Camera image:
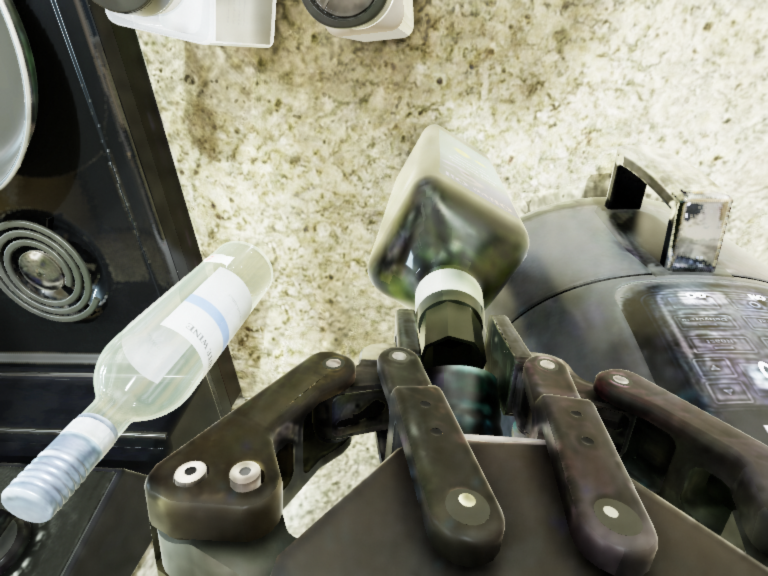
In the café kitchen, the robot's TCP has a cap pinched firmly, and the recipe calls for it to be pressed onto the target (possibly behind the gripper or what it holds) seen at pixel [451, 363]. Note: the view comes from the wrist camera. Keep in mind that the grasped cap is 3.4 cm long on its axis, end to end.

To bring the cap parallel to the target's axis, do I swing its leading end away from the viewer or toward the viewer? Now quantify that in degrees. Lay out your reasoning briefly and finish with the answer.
Leading end at (453, 383)
10 mm back along its center line: (454, 410)
If it were straight, that would be at (454, 403)
The difference has a component of 9.9 px away from the viewer
At about 2.2 px/mm, that's 9.9 / 2.2 = 4.5 mm
Its back end leans asin(4.5 / 10) = 27° that way, so its leading end points toward the viewer
=> Away, 27°

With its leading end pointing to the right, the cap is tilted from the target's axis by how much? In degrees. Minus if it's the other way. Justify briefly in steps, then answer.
Leading end at (453, 383)
10 mm back along its center line: (454, 410)
If it were straight, that would be at (454, 403)
The difference has a component of 0.0 px to the left
At about 2.97 px/mm, that's 0.0 / 2.97 = 0.0 mm
Its back end leans asin(0.0 / 10) = 0° that way
=> 0
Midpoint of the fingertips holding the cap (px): (448, 333)
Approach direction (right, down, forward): [0.11, -0.47, 0.87]
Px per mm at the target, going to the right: 2.7
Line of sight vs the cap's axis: 67°
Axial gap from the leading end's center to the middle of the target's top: 10.6 mm
